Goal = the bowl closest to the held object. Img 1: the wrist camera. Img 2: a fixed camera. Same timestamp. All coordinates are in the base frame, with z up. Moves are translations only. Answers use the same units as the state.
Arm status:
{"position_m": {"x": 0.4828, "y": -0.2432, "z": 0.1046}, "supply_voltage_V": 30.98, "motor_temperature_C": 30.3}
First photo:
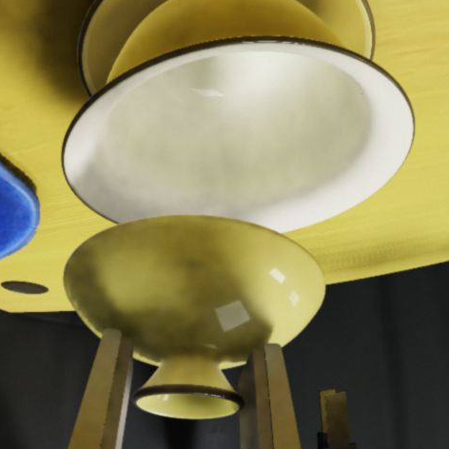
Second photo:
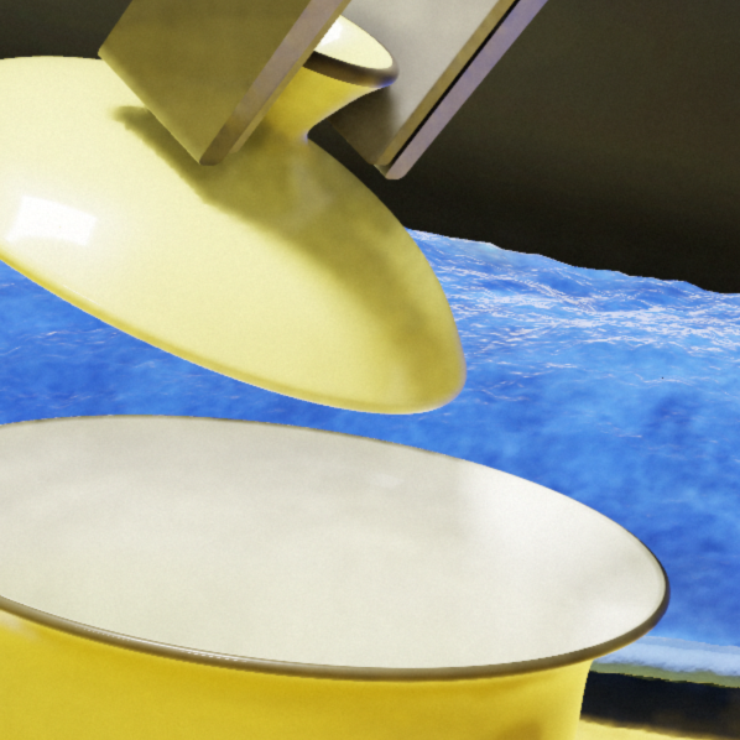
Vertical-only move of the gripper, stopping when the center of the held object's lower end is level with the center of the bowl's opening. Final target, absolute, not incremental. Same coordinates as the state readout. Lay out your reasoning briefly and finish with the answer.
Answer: Now at {"x": 0.4828, "y": -0.2432, "z": 0.1046}
Move by {"x": 0.0000, "y": 0.0000, "z": -0.0257}
x: 0.4828 + 0.0000 = 0.4828
y: -0.2432 + 0.0000 = -0.2432
z: 0.1046 - 0.0257 = 0.0789
Answer: {"x": 0.4828, "y": -0.2432, "z": 0.0789}

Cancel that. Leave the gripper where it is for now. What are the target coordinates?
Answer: {"x": 0.4828, "y": -0.2432, "z": 0.1046}
